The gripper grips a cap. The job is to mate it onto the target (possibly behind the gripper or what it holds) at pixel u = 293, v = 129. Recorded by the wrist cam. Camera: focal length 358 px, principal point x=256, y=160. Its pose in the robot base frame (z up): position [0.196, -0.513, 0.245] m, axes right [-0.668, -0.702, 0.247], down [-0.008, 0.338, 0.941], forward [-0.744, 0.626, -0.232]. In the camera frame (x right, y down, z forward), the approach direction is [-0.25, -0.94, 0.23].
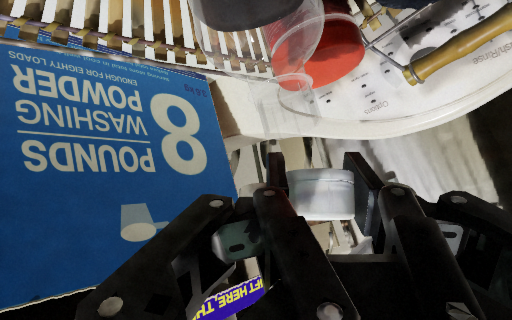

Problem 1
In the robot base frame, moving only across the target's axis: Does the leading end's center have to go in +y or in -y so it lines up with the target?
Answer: +y
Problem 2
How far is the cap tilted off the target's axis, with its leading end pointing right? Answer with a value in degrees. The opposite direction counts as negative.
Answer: 15
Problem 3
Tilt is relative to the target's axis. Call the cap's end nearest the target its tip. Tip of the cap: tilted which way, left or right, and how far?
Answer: 15° to the right
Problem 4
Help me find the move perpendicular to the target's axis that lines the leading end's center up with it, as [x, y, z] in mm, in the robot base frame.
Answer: [4.8, 2.2, 0.0]
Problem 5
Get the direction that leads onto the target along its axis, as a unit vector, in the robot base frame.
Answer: [0.00, 0.00, -1.00]
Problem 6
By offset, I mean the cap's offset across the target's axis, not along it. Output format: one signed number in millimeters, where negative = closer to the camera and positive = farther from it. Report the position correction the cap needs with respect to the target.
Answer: -2.9
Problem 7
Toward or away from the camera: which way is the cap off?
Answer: Away from the camera
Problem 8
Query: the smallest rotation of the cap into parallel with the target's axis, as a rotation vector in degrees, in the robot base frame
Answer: [12, -8, 0]
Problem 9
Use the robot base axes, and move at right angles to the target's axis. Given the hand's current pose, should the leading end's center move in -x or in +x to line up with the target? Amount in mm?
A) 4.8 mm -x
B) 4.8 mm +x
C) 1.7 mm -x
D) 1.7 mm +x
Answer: B
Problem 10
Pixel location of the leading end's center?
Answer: x=317, y=174
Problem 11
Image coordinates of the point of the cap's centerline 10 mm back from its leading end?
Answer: x=317, y=197
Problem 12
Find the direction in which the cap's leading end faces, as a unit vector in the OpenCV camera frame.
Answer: [0.00, -0.98, 0.20]
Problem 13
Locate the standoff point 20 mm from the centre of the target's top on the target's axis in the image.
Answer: x=305, y=171
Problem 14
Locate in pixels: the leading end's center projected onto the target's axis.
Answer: x=306, y=176
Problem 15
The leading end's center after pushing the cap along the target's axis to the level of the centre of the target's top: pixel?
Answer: x=303, y=127
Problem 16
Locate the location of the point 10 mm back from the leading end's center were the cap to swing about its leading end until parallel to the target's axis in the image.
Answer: x=323, y=196
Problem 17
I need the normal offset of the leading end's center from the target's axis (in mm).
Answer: 5.3
